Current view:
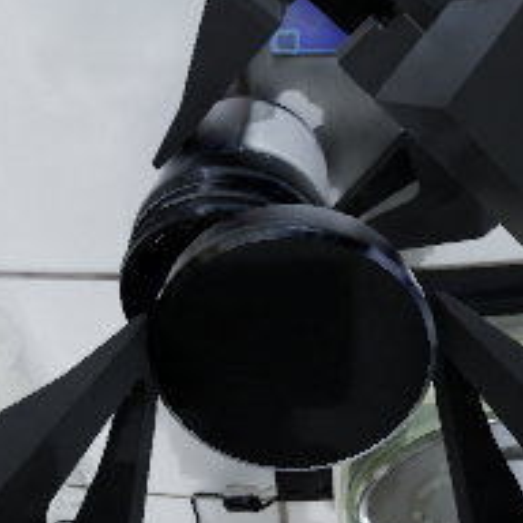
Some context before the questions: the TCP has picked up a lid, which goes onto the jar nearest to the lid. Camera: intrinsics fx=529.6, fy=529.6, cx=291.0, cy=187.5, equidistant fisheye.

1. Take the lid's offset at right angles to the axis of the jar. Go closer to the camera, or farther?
Farther.

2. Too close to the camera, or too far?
Too close.

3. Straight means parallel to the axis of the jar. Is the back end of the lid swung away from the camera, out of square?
No

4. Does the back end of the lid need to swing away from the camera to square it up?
Yes

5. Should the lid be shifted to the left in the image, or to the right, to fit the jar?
It should be shifted to the left.
